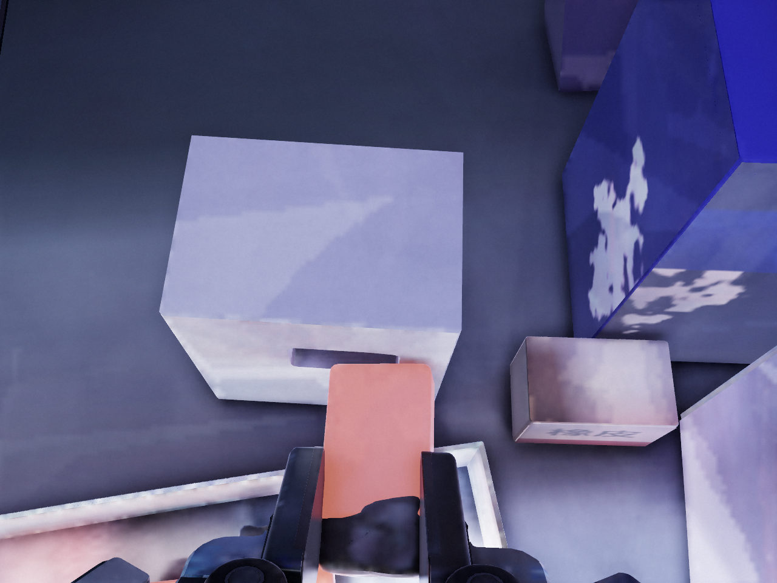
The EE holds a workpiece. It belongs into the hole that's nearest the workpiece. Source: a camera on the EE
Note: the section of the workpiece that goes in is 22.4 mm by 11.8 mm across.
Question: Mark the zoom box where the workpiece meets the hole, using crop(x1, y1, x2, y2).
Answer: crop(230, 253, 560, 583)
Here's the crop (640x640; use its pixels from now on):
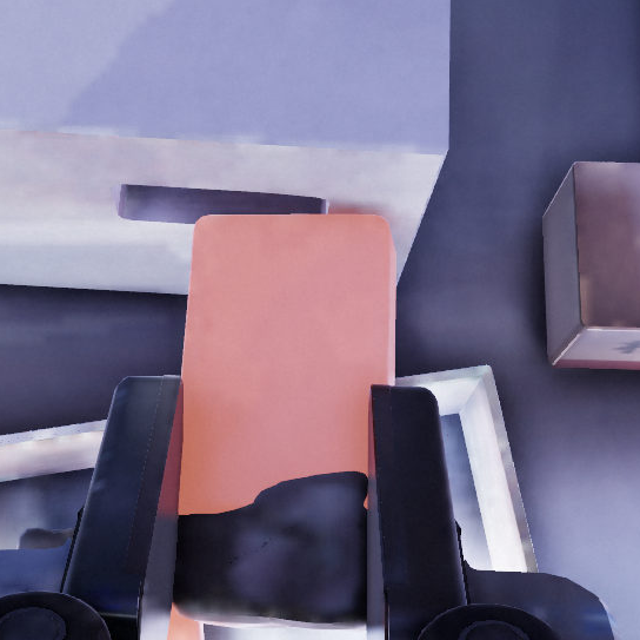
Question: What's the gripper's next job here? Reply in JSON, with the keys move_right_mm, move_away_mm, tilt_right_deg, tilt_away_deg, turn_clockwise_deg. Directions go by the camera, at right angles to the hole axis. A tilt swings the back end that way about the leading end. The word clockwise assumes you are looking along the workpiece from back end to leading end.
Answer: {"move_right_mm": -8.8, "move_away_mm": -1.9, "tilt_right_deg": 0, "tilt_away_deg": 4, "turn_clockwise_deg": 10}
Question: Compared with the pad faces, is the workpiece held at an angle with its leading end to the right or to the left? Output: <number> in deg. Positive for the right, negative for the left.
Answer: 1
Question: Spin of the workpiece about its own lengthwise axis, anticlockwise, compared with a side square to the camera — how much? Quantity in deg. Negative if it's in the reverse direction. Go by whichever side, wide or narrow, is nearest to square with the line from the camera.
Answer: 9
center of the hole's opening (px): (221, 208)
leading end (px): (296, 226)
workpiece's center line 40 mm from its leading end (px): (279, 592)
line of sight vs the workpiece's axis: 69°
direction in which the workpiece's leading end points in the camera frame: [0.04, -0.89, 0.45]
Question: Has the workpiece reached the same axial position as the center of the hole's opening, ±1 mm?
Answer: yes
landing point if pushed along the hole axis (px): (297, 218)
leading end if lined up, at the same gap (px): (220, 217)
